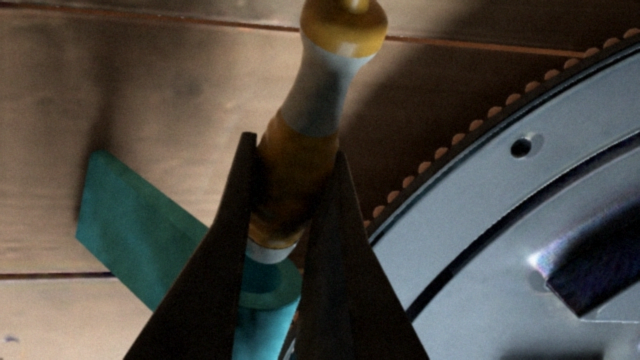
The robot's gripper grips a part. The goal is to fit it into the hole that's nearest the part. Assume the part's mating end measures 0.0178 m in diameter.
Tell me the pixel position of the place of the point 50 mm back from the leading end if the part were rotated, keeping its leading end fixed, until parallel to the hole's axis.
(321, 72)

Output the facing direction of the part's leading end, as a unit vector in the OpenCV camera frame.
[-0.27, 0.65, 0.71]

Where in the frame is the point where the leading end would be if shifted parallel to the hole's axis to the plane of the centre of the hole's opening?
(253, 275)

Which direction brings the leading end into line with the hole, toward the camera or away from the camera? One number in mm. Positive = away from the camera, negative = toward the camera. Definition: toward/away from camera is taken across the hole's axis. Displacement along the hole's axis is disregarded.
1.2

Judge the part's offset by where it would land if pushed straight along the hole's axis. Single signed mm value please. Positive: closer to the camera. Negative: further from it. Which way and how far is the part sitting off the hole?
1.2

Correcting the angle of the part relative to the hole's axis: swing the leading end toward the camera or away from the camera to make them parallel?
toward

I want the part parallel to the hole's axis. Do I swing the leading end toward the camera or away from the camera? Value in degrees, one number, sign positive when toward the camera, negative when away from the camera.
19.3

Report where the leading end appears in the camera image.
(263, 246)

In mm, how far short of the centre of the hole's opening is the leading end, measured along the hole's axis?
9.6 mm

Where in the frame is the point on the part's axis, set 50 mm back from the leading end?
(313, 108)

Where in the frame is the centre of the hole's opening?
(248, 271)

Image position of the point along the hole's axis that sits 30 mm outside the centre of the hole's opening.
(279, 176)
